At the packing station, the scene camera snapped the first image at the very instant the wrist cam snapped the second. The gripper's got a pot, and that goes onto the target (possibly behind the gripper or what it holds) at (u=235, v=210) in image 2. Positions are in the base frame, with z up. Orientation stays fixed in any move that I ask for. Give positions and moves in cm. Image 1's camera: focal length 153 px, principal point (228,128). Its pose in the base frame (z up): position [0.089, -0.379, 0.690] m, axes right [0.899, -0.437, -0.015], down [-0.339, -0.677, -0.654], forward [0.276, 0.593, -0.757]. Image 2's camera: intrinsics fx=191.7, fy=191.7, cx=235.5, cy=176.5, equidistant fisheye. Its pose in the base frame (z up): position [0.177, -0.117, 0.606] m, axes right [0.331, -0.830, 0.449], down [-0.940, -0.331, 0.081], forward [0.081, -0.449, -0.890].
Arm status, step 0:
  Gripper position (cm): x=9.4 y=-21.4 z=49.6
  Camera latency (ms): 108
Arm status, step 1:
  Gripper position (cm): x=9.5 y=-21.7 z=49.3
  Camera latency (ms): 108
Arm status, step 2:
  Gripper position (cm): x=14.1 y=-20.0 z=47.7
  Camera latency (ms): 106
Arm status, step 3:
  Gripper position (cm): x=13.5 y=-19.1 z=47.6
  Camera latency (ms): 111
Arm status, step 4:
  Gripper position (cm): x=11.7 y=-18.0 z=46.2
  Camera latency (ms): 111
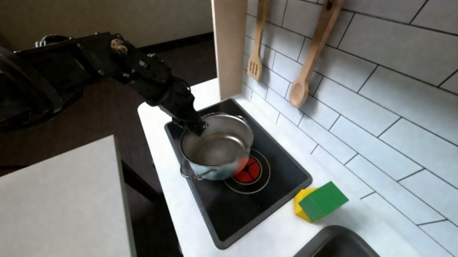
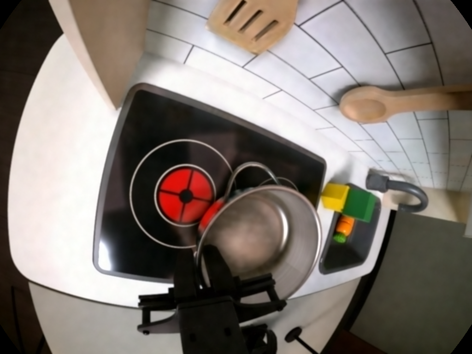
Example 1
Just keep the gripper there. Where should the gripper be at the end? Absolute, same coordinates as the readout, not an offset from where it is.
x=11.7 y=-18.0 z=46.2

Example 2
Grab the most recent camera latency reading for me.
111 ms

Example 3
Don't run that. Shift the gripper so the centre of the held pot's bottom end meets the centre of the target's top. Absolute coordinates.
x=14.1 y=-16.3 z=45.1

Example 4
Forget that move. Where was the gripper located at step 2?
x=14.1 y=-20.0 z=47.7
